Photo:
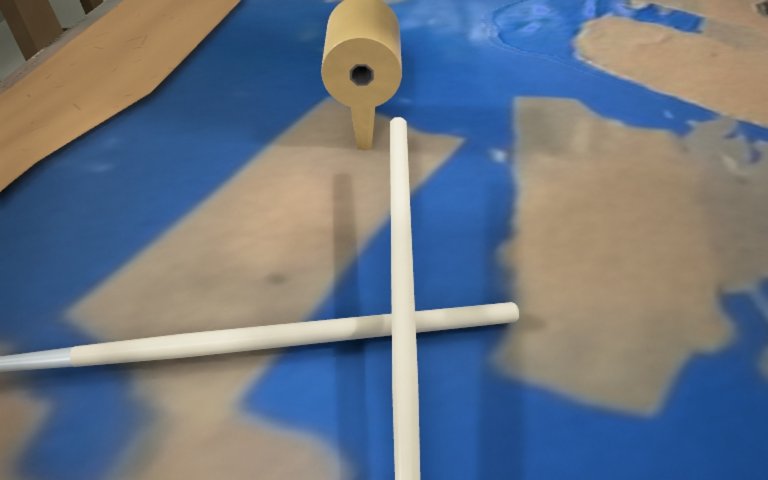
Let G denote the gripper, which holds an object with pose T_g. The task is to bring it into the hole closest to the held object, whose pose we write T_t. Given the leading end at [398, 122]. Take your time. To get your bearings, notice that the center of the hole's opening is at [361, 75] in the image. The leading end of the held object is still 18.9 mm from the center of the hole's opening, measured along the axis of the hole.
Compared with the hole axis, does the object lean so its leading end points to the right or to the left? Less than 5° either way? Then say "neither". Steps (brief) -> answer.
Leading end at [398, 122]
50 mm back along its center line: [400, 224]
If it were straight, that would be at [401, 213]
The difference has a component of 0.1 px to the right
At about 3.09 px/mm, that's 0.1 / 3.09 = 0.0 mm
Its rear end leans asin(0.0 / 50) = 0° that way
=> neither

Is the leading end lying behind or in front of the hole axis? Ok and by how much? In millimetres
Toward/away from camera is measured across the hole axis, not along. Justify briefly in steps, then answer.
Leading end at [398, 122], hole at [361, 75]
Gap along the axis ≈ 18.9 mm
Pushed straight in, it lands at [397, 94]
Its miss has a component of 19.1 px away from the viewer
Scale that way ≈ 2.22 px/mm
Offset = 19.1 / 2.22 = 8.6 mm
=> behind, 8.6 mm

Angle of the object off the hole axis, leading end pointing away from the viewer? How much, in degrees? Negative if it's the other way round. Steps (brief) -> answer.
If it were straight, the object would be seen about 35° from end-on
It's seen about 41° from end-on
Its rear end leans 41 - 35 = 6° away from the viewer, so its leading end points toward the viewer
=> -6
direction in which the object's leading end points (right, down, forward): [0.00, -0.79, 0.61]
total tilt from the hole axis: 6°
